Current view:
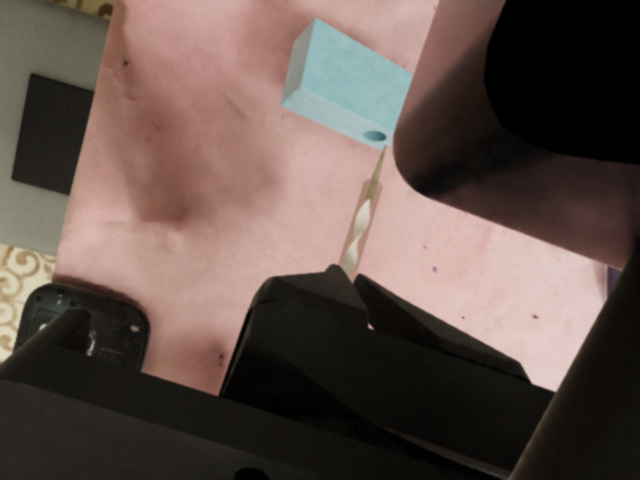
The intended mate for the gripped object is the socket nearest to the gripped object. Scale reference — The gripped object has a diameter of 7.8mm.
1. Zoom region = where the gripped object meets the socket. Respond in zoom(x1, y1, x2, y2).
zoom(320, 110, 420, 210)
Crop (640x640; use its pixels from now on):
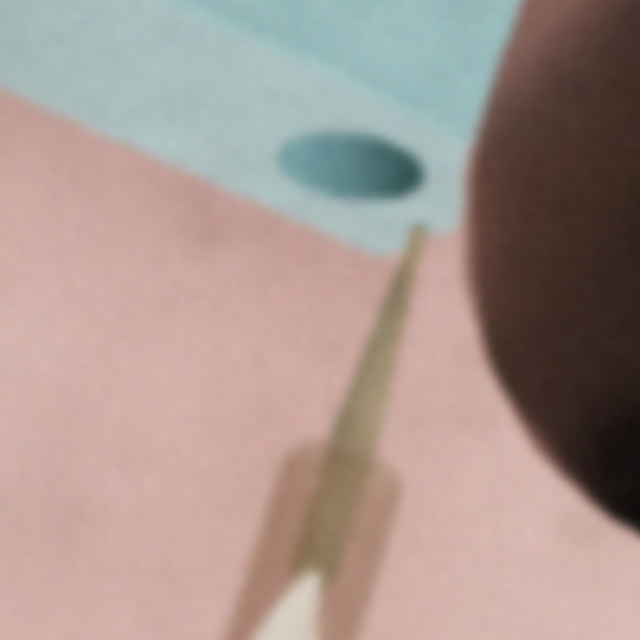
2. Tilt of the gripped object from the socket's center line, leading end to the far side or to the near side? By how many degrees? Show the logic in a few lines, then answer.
If it were straight, the gripped object would be seen about 65° from end-on
It's seen about 62° from end-on
Its back end leans 65 - 62 = 3° to the near side, so its leading end points to the far side
Final answer: far side, 3 deg
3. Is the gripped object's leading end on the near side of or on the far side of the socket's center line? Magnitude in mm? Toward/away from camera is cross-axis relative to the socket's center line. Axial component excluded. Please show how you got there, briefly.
Leading end at (421, 225), socket at (350, 167)
Gap along the axis ≈ 4.2 mm
Pushed straight in, it lands at (431, 163)
Its miss has a component of 15.8 px to the near side
Scale that way ≈ 7.2 px/mm
Offset = 15.8 / 7.2 = 2.2 mm
Final answer: near side, 2.2 mm
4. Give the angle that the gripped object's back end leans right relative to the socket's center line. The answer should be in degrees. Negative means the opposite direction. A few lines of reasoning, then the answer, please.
Leading end at (421, 225)
20 mm back along its center line: (331, 513)
If it were straight, that would be at (369, 529)
The difference has a component of 40.5 px left
At about 16.6 px/mm, that's 40.5 / 16.6 = 2.4 mm
Its back end leans asin(2.4 / 20) = 7° that way, so its leading end points right
Final answer: -7
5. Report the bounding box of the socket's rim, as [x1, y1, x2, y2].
[276, 131, 424, 201]
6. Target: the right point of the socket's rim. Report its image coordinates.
(424, 178)
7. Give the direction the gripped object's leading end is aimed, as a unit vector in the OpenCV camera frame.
[0.31, -0.92, 0.23]
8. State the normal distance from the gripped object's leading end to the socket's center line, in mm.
5.4 mm
